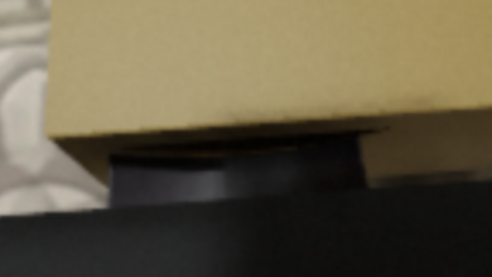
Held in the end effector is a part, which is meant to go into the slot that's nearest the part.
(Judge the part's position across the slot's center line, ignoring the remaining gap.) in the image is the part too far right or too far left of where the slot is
too far left
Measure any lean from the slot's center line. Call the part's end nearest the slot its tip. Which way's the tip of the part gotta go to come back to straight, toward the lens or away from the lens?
Toward
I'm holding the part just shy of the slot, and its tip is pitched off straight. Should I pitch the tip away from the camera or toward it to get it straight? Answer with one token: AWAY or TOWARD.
TOWARD
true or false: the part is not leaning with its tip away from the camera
false
